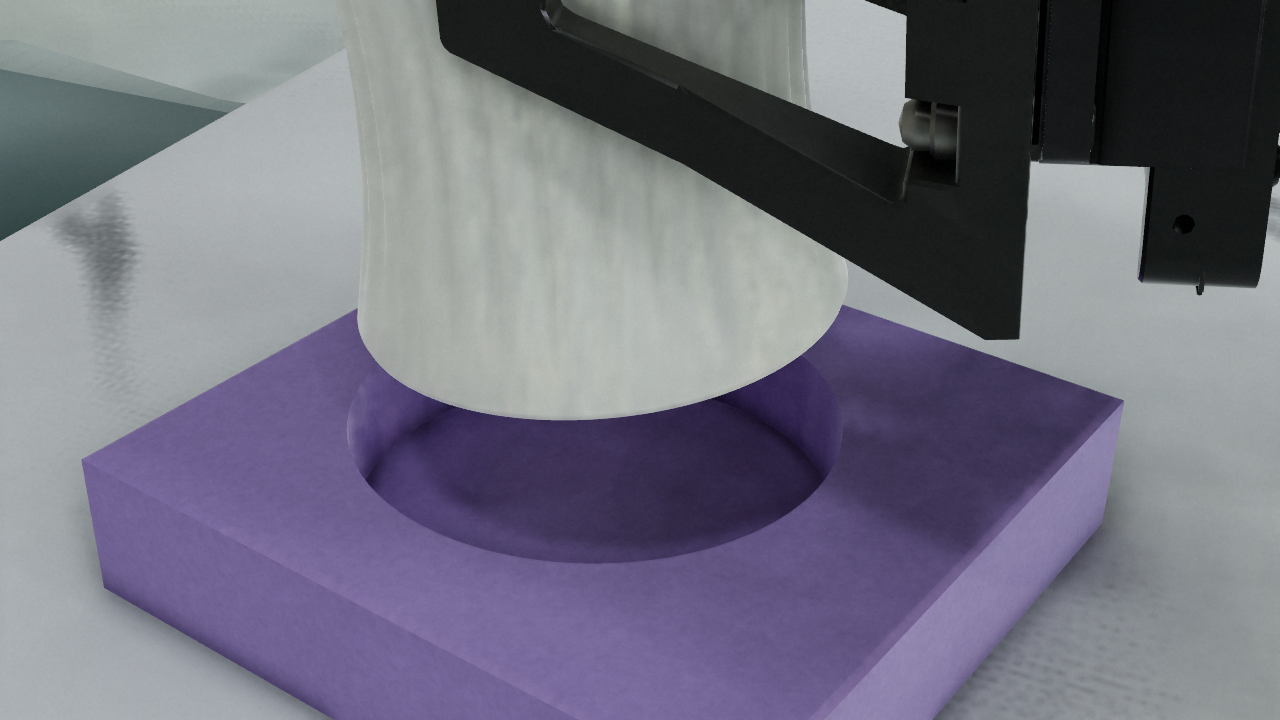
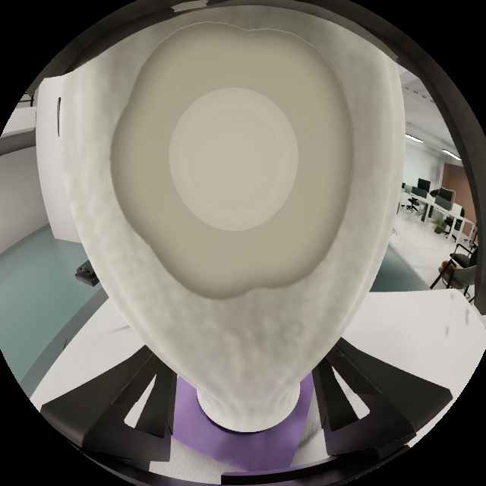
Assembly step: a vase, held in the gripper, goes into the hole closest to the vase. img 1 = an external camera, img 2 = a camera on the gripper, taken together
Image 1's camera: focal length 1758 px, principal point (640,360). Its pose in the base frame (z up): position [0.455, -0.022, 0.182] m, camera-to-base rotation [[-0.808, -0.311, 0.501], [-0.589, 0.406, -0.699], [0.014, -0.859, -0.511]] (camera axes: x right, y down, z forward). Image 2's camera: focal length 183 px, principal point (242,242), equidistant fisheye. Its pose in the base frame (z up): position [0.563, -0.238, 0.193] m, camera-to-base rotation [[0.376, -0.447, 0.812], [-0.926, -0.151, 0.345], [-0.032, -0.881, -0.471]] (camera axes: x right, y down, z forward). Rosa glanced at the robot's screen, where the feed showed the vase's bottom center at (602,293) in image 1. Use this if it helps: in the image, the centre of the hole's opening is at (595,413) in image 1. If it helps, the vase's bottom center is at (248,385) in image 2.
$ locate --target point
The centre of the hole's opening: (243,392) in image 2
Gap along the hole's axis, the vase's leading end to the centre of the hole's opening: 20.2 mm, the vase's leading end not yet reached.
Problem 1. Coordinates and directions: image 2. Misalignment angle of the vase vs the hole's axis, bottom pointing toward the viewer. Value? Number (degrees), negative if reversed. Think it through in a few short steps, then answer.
Bottom at (248,385)
50 mm back along its center line: (245,353)
If it were straight, that would be at (247,360)
The difference has a component of 6.8 px away from the viewer
At about 1.52 px/mm, that's 6.8 / 1.52 = 4.5 mm
Its back end leans asin(4.5 / 50) = 5° that way, so its bottom points toward the viewer
Answer: +5
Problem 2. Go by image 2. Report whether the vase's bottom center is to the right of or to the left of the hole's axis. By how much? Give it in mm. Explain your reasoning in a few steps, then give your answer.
Bottom at (248,385), hole at (243,392)
Gap along the axis ≈ 20.2 mm
Pushed straight in, it lands at (248,391)
Its miss has a component of 5.1 px to the right
Scale that way ≈ 1.18 px/mm
Offset = 5.1 / 1.18 = 4.3 mm
Answer: Right, 4.3 mm
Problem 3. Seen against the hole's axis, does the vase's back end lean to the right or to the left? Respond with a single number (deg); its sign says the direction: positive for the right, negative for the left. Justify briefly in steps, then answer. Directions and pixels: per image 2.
Bottom at (248,385)
50 mm back along its center line: (245,353)
If it were straight, that would be at (247,360)
The difference has a component of 0.9 px to the left
At about 1.81 px/mm, that's 0.9 / 1.81 = 0.5 mm
Its back end leans asin(0.5 / 50) = 1° that way, so its bottom points to the right
Answer: -1
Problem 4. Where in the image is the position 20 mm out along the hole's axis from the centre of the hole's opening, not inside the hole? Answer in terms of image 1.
(595,307)
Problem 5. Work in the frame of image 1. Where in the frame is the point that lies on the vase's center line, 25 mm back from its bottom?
(588,150)
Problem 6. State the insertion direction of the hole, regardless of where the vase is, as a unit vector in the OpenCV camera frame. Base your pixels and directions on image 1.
[-0.01, 0.86, 0.51]
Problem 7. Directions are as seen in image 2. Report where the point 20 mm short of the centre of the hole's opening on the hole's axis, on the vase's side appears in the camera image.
(242,385)
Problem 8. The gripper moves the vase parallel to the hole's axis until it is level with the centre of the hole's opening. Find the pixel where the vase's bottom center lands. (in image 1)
(602,399)
